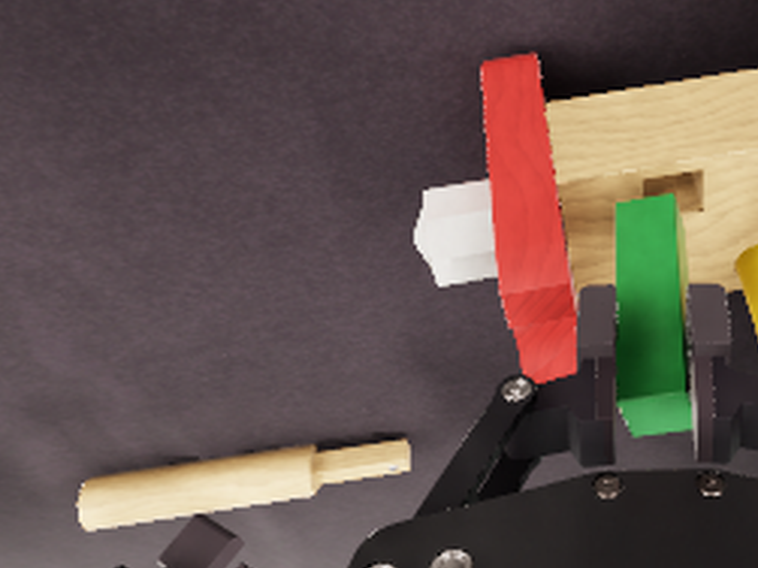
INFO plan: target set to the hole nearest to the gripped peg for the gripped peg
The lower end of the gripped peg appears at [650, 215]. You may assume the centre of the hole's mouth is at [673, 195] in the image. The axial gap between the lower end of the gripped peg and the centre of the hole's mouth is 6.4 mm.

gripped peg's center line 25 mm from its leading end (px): [653, 298]
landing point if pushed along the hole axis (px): [645, 196]
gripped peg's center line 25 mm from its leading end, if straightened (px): [670, 297]
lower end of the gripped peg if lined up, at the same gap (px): [678, 214]
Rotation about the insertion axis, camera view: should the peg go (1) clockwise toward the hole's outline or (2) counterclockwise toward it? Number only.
1
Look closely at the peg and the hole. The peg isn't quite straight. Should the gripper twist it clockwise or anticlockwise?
clockwise
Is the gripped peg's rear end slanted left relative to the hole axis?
yes
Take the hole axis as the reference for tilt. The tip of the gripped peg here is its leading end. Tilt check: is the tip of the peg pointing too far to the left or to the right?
right
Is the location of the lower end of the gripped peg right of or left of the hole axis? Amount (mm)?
6.9 mm left
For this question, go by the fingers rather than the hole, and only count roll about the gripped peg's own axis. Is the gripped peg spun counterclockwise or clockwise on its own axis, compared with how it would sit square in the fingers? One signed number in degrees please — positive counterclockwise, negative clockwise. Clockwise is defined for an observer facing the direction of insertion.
13
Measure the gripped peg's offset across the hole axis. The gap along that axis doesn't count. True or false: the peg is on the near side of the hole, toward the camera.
True
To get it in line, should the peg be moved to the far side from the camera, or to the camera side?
To the far side from the camera, 2.7 mm.
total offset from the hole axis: 7.4 mm
